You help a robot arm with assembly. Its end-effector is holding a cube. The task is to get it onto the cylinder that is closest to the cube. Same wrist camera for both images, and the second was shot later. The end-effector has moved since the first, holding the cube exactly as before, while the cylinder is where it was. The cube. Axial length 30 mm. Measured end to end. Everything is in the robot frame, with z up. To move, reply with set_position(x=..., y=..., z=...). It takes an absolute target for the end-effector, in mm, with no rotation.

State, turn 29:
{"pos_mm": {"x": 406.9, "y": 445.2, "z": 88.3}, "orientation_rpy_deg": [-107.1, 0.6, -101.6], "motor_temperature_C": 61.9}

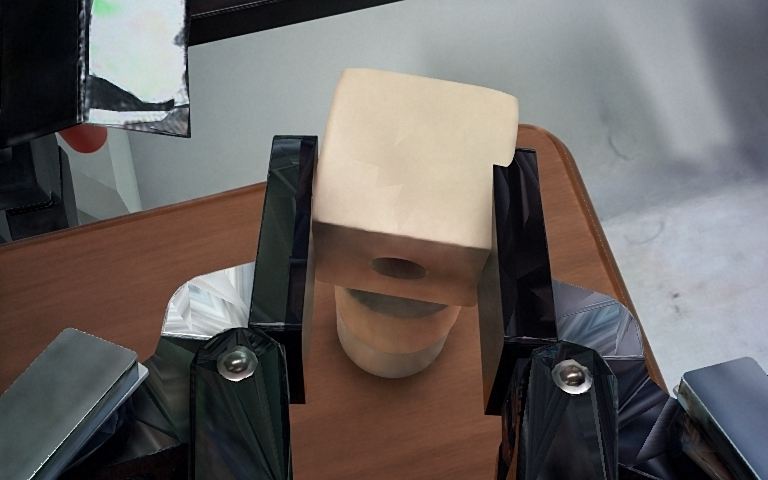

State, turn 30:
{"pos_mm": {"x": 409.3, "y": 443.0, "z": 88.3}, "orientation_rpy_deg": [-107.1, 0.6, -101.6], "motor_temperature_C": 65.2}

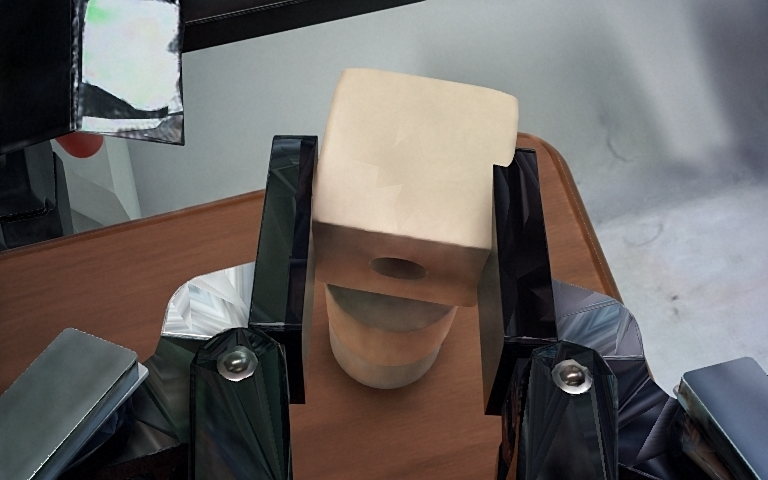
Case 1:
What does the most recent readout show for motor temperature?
65.2 C

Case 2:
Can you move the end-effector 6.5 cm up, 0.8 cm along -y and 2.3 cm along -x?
set_position(x=386.3, y=435.0, z=153.3)
